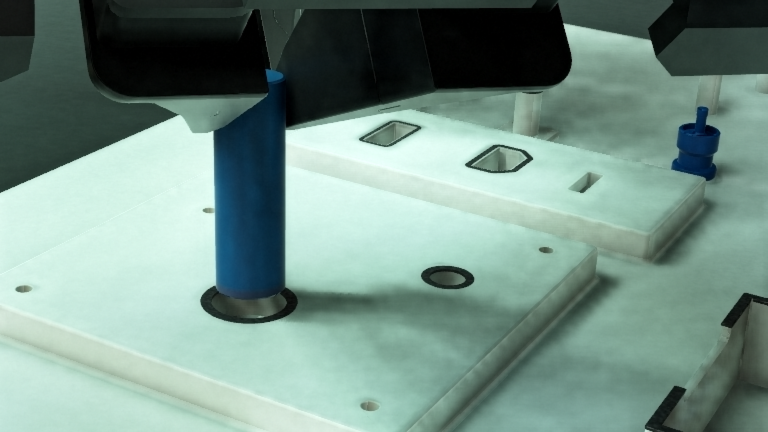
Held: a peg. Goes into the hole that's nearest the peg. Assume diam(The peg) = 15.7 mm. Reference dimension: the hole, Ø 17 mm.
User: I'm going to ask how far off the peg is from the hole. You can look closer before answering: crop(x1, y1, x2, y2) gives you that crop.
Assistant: crop(130, 100, 460, 430)
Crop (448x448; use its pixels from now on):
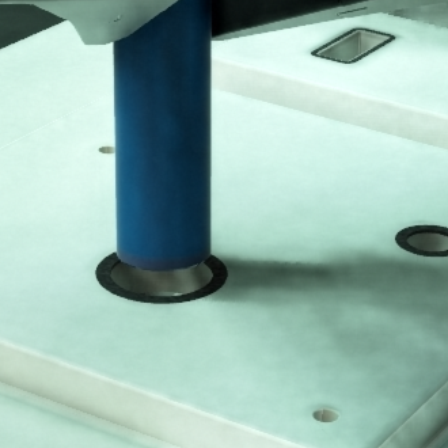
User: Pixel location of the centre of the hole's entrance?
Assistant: (161, 272)
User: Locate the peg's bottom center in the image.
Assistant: (163, 254)
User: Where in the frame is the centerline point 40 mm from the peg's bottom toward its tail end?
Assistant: (162, 22)
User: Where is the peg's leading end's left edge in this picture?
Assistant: (116, 255)
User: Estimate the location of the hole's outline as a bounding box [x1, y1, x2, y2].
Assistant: [110, 249, 212, 296]
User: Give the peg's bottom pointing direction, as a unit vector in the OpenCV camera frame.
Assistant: [-0.02, 0.95, 0.32]
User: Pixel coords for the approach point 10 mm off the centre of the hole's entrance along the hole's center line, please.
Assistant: (162, 218)
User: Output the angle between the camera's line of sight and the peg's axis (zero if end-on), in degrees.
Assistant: 68°
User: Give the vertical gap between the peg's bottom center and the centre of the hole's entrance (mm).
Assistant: 3 mm
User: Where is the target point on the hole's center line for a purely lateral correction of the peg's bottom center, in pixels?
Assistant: (162, 254)
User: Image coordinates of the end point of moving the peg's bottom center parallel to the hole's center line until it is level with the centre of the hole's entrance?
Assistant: (163, 272)
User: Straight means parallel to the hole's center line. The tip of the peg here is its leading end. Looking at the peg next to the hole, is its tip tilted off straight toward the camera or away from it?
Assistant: Its tip is tilted off toward the camera.
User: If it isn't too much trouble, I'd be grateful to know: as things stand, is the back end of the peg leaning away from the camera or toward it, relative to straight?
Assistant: Away
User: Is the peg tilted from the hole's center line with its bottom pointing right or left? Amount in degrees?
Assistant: Right, 1°
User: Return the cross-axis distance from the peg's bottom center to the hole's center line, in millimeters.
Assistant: 0 mm
